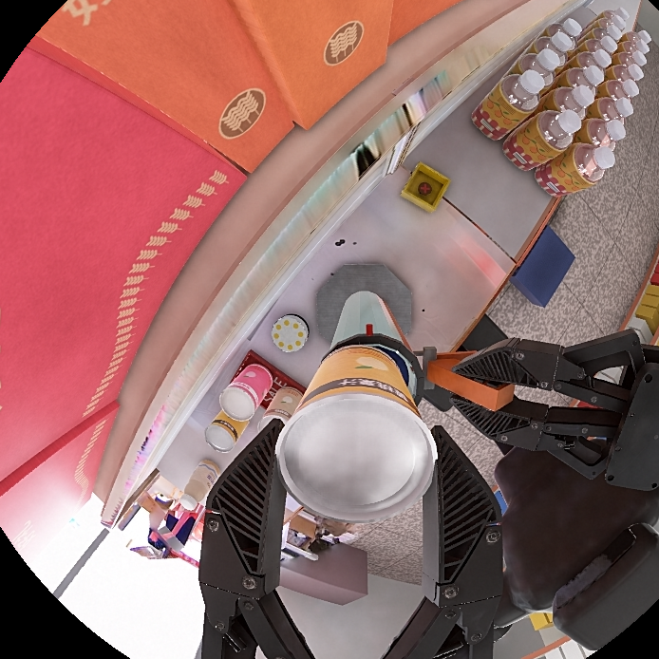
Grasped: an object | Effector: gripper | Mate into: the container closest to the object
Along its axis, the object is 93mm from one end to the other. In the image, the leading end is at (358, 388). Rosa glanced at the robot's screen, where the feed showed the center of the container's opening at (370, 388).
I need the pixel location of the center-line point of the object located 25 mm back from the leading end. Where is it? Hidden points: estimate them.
(358, 402)

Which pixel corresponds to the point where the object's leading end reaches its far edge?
(359, 429)

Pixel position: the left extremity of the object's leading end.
(313, 389)

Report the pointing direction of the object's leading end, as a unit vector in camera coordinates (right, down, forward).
[0.01, -0.05, 1.00]

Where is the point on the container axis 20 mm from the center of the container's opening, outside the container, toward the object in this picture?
(371, 402)

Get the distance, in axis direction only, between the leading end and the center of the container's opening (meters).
0.0088 m

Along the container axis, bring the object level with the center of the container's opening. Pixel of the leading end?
(358, 383)

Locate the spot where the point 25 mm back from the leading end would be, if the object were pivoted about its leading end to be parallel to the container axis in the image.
(358, 407)

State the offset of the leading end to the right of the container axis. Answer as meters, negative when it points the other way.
-0.0080

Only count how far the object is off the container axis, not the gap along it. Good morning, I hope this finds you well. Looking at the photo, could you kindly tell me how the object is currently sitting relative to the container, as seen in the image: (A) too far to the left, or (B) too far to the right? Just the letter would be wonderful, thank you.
A

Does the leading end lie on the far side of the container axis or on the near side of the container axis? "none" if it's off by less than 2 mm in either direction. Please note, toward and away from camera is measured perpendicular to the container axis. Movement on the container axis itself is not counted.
Near side

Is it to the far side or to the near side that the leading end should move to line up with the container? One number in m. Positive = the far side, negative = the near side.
0.0044

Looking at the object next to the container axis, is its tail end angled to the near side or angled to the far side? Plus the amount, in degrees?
Near side, 7°

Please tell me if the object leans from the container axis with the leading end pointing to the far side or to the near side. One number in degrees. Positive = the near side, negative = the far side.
-7
